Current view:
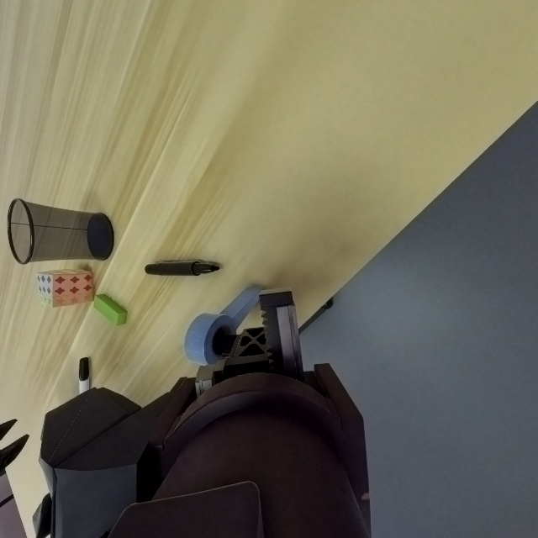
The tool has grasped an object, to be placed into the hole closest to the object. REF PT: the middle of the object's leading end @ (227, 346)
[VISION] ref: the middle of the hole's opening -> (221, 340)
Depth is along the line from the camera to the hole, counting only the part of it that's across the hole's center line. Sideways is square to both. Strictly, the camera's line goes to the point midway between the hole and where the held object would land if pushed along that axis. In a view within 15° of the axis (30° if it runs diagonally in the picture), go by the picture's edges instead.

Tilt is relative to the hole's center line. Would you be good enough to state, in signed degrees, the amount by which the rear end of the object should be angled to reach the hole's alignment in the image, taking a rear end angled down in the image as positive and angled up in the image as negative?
+7°

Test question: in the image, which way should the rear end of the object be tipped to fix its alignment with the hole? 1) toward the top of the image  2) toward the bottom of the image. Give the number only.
2

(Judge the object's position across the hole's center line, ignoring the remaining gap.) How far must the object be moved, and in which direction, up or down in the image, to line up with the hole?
3.5 mm up

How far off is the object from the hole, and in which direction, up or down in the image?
3.5 mm down

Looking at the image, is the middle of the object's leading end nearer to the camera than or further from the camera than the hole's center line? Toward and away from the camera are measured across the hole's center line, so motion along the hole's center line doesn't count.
further

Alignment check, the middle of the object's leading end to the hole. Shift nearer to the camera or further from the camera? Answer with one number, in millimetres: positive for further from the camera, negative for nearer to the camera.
-5.3
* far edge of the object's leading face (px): (233, 347)
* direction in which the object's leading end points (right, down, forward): [-0.94, 0.09, 0.33]
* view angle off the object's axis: 59°
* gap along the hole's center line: 2.6 mm
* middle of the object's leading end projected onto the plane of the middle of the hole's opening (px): (224, 345)
